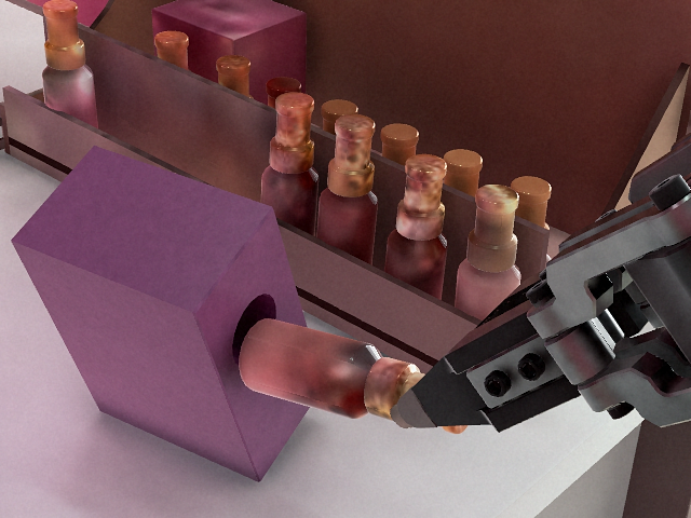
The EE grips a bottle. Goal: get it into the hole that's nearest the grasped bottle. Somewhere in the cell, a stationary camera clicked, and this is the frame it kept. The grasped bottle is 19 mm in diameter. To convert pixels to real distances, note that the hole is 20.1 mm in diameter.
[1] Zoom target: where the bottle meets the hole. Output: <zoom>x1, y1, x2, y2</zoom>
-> <zoom>170, 230, 450, 510</zoom>
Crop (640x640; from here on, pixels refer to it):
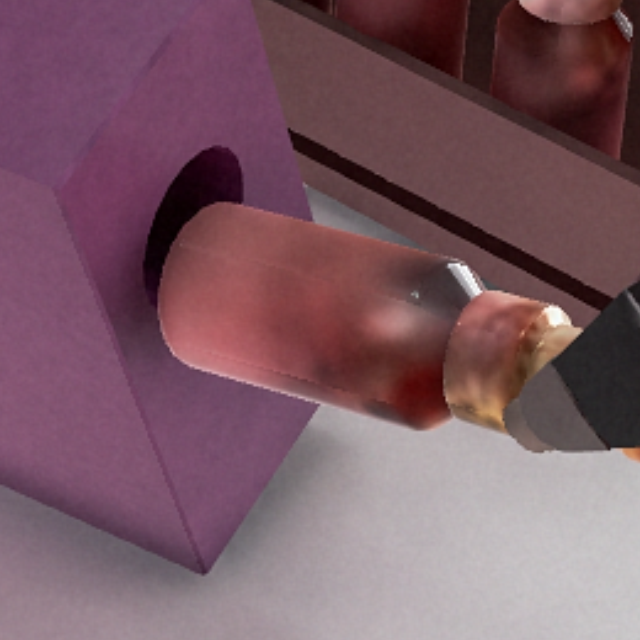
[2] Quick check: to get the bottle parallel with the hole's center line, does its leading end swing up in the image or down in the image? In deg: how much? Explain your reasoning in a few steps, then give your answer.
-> Leading end at [198, 280]
30 mm back along its center line: [430, 341]
If it were straight, that would be at [429, 373]
The difference has a component of 30.0 px up in the image
At about 9.34 px/mm, that's 30.0 / 9.34 = 3.2 mm
Its back end leans asin(3.2 / 30) = 6° that way, so its leading end points down in the image
Answer: up, 6°
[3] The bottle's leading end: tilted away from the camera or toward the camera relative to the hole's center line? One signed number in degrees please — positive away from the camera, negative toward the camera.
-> 5
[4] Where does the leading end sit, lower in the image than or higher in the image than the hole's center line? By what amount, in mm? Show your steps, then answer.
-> Leading end at [198, 280], hole at [194, 230]
Gap along the axis ≈ 3.6 mm
Pushed straight in, it lands at [172, 270]
Its miss has a component of 45.2 px down in the image
Scale that way ≈ 8.91 px/mm
Offset = 45.2 / 8.91 = 5.1 mm
Answer: lower, 5.1 mm
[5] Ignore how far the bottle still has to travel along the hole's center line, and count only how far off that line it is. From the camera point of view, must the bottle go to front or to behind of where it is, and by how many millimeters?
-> To behind, 1.4 mm
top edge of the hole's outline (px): [228, 146]
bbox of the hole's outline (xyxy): [143, 146, 243, 313]
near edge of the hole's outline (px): [155, 213]
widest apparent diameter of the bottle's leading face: 165 px
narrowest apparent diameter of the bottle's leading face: 86 px
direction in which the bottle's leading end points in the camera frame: [-0.86, -0.18, 0.48]
